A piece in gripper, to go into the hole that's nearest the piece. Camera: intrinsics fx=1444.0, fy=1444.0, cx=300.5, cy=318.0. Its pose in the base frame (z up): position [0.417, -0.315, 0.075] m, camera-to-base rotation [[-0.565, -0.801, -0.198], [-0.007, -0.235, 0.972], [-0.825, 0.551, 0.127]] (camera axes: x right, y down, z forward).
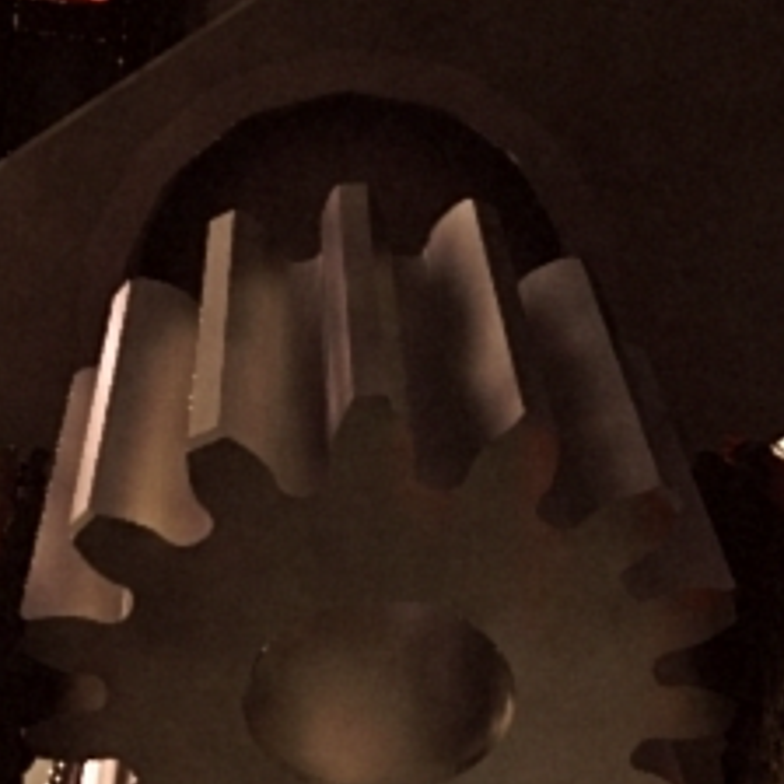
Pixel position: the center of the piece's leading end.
x=360, y=443
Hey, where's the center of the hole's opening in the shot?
x=351, y=328
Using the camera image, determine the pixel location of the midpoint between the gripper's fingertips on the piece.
x=367, y=560
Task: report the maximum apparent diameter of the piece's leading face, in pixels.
583 px
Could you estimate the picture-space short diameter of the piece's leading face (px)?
472 px
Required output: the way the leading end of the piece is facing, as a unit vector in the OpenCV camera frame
[-0.01, -0.52, 0.86]
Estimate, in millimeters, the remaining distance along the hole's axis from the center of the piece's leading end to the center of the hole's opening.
Can't tell exactly from nearly end-on: roughly 35 to 50 mm. A side view would settle it.
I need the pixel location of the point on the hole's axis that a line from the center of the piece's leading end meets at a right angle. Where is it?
x=354, y=434
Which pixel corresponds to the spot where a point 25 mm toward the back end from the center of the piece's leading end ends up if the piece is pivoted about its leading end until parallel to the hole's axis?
x=366, y=564
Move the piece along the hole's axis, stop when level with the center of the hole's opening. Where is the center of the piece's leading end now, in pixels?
x=355, y=335
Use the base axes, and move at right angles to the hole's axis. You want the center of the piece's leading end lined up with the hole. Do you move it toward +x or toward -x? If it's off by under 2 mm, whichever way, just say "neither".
neither
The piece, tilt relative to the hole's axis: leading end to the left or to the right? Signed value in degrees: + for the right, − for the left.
-2
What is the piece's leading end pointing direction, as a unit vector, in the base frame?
[0.25, 0.95, -0.17]
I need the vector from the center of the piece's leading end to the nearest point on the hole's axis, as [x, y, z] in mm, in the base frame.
[0.8, 0.1, 0.0]
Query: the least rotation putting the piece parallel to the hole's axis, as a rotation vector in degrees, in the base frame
[10, 1, 18]
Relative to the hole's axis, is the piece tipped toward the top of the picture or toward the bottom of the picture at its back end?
Down
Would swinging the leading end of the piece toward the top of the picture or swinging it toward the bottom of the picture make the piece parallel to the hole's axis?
Down
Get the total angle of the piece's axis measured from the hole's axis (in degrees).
21°
